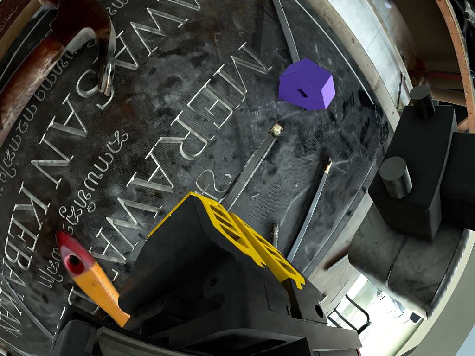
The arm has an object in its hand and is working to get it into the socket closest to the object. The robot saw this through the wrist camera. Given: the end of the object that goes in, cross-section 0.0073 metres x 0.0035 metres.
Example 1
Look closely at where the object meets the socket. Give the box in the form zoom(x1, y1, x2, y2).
zoom(220, 50, 340, 170)
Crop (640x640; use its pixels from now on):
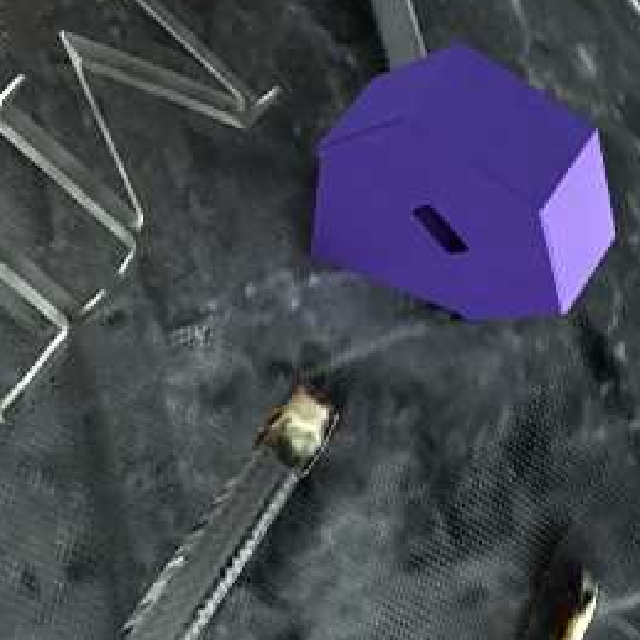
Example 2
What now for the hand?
Swing the object's tail end 9° to the far side, pivoting on its leading end. Turn it 3° clockwise, as seen from its tail end. Shift the object 4.6 mm to the far side. Then guide it straight in.
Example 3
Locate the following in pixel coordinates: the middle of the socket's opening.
x=439, y=229
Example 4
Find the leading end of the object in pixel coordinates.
x=321, y=396
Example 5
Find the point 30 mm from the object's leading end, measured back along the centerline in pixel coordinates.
x=192, y=586
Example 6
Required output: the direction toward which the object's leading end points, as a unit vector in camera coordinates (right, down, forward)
[0.56, -0.81, 0.19]
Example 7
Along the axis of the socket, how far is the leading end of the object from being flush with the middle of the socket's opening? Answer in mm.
32.6 mm
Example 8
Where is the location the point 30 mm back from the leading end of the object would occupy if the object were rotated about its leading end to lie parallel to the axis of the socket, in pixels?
x=180, y=588
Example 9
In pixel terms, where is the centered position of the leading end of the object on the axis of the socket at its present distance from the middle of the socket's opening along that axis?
x=311, y=404
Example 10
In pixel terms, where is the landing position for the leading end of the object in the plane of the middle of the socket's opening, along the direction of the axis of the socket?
x=452, y=217
